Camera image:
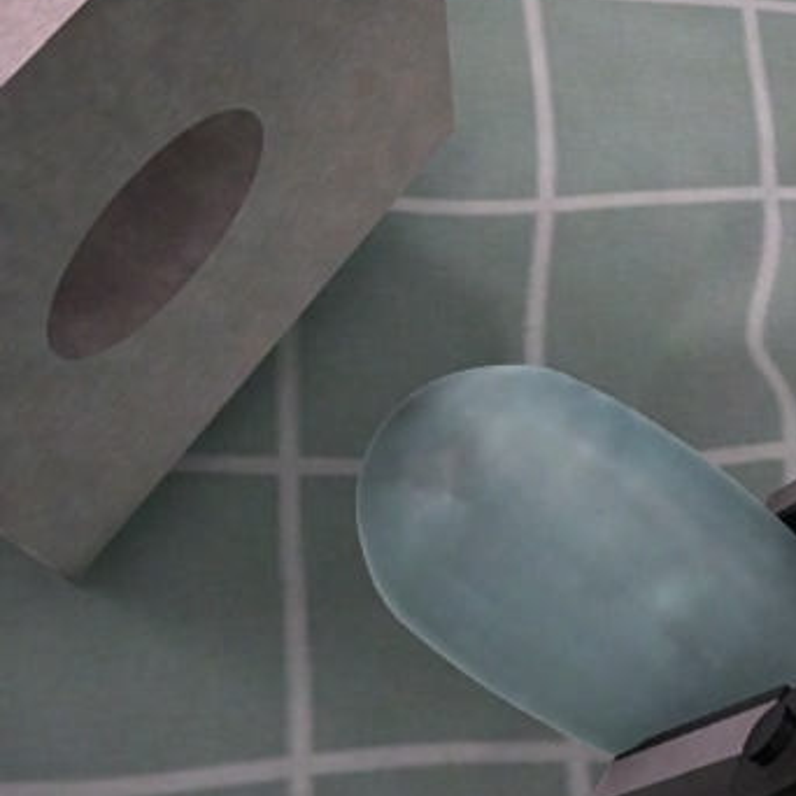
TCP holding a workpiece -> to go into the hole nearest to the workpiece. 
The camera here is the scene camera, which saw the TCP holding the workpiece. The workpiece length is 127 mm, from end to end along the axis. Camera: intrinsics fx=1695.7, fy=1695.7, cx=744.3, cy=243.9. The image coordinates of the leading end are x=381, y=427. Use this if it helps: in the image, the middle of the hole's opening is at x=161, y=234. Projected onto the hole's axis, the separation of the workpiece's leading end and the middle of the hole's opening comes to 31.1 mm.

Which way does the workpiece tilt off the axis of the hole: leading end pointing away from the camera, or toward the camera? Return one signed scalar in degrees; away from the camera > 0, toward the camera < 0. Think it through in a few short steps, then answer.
If it were straight, the workpiece would be seen about 78° from end-on
It's seen about 81° from end-on
Its back end leans 81 - 78 = 3° away from the camera, so its leading end points toward the camera
Answer: -3

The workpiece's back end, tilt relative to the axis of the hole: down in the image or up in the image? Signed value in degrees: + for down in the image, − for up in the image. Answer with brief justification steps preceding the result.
Leading end at x=381, y=427
30 mm back along its center line: x=624, y=586
If it were straight, that would be at x=618, y=595
The difference has a component of 10.4 px up in the image
At about 9.98 px/mm, that's 10.4 / 9.98 = 1.0 mm
Its back end leans asin(1.0 / 30) = 2° that way, so its leading end points down in the image
Answer: -2

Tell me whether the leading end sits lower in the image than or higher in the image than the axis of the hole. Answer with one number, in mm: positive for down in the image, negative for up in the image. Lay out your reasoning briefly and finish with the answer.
Leading end at x=381, y=427, hole at x=161, y=234
Gap along the axis ≈ 31.1 mm
Pushed straight in, it lands at x=144, y=259
Its miss has a component of 29.8 px down in the image
Scale that way ≈ 9.7 px/mm
Offset = 29.8 / 9.7 = 3.1 mm
Answer: 3.1

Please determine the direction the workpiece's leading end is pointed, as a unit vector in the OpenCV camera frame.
[-0.84, -0.54, 0.04]

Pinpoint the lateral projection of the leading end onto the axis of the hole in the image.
x=398, y=402
